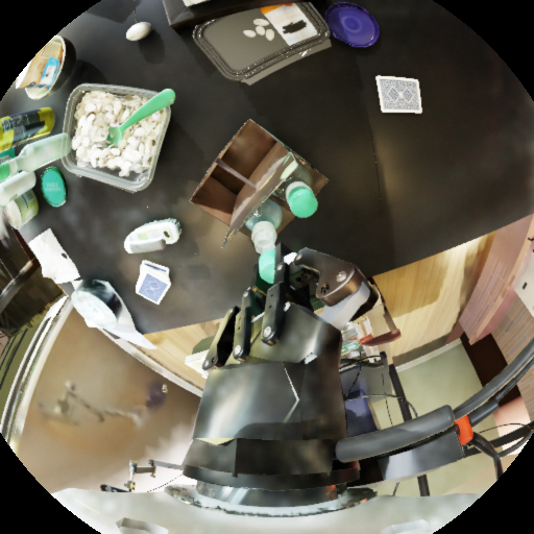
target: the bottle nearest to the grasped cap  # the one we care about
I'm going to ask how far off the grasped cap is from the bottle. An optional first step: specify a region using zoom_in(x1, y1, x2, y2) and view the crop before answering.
zoom_in(220, 190, 330, 300)
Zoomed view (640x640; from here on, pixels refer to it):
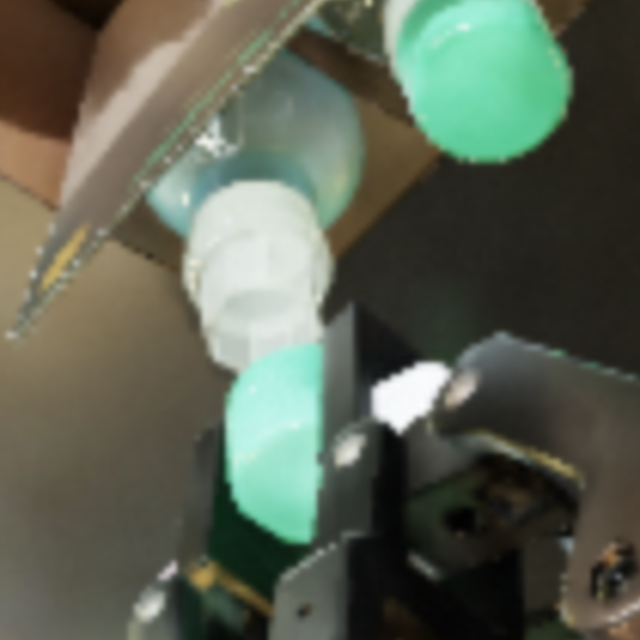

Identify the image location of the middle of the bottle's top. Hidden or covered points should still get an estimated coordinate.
(261, 328)

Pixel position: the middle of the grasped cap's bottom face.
(305, 407)

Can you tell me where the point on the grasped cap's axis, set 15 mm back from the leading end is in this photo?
(312, 466)

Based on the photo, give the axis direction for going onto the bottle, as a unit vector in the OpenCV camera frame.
[-0.04, -0.63, 0.78]

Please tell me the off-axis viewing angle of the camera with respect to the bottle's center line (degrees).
33°

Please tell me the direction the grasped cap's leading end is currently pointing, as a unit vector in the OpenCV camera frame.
[-0.05, -0.62, 0.78]

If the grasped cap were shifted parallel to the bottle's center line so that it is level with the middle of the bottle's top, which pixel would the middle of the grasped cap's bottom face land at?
(299, 352)

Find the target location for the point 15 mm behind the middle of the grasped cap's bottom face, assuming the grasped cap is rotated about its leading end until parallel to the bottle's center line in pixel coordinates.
(311, 466)

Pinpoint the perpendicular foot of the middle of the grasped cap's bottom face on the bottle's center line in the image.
(265, 383)

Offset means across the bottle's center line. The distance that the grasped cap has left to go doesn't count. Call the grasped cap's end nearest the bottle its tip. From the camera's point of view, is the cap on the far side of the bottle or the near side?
The far side

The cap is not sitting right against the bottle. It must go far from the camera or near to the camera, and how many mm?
Near to the camera, by 5 mm.

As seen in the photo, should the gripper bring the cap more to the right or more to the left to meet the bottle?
It should bring it more to the left.

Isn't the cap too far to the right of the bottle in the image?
Yes
